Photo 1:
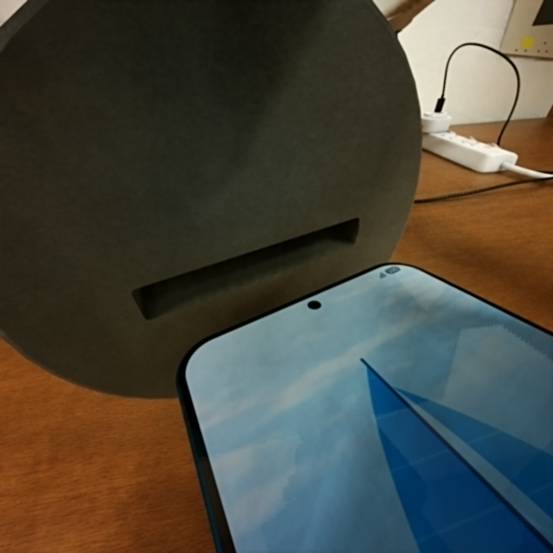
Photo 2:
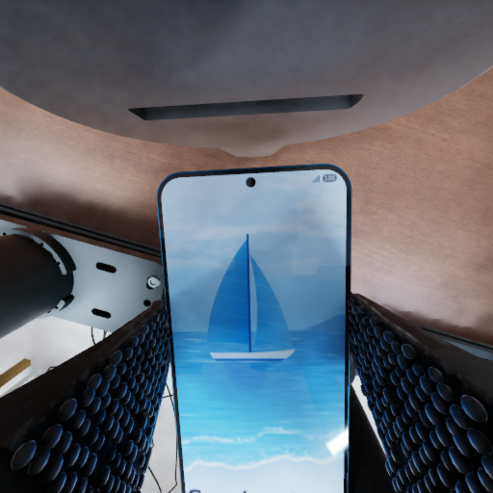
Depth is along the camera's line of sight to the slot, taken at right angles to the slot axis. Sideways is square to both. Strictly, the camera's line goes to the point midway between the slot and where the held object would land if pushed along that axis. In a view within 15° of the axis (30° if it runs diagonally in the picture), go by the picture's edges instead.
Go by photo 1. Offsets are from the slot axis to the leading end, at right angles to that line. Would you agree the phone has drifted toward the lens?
No
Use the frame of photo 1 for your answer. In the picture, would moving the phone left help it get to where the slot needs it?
Yes
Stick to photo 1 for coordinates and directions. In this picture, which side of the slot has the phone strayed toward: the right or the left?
It has strayed toward the right.
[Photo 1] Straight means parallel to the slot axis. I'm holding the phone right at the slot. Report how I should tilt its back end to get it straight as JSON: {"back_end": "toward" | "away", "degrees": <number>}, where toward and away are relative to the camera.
{"back_end": "away", "degrees": 6}
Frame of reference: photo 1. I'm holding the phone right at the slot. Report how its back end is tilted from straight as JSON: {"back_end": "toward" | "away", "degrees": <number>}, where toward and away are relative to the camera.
{"back_end": "toward", "degrees": 6}
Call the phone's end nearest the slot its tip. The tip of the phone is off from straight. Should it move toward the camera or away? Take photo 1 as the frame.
toward
